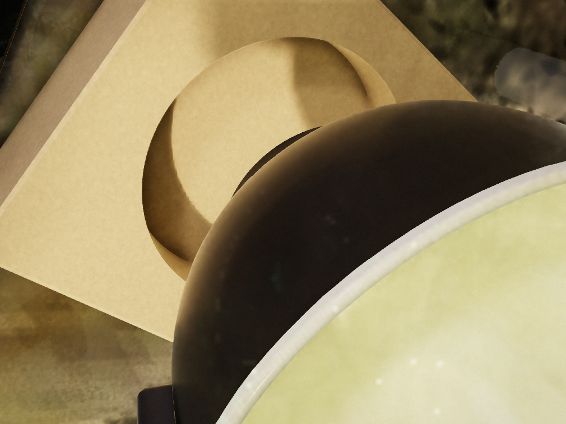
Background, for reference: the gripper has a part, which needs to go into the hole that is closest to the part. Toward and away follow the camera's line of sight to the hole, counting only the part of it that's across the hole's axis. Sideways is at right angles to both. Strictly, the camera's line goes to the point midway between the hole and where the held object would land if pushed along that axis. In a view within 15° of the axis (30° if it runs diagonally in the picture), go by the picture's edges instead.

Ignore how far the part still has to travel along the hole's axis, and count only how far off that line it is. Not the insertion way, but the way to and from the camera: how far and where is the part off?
12 mm too close to the camera
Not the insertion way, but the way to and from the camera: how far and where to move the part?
12 mm farther from the camera
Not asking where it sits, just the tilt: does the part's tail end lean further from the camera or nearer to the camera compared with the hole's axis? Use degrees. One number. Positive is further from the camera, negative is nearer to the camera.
10
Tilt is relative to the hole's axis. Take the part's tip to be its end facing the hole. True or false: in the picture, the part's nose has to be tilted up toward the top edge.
False
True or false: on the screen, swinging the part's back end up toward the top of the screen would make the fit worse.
False
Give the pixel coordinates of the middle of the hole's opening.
[283, 180]
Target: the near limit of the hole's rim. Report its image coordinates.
[185, 86]
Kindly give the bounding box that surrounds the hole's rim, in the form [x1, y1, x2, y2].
[142, 37, 404, 302]
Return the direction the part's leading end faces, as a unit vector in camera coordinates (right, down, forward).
[-0.42, -0.58, 0.69]
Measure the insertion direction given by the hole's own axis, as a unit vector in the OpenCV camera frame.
[-0.40, -0.42, 0.82]
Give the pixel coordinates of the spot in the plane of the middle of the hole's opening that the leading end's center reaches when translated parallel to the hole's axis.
[260, 158]
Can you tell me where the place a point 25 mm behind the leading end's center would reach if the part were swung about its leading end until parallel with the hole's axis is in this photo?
[361, 254]
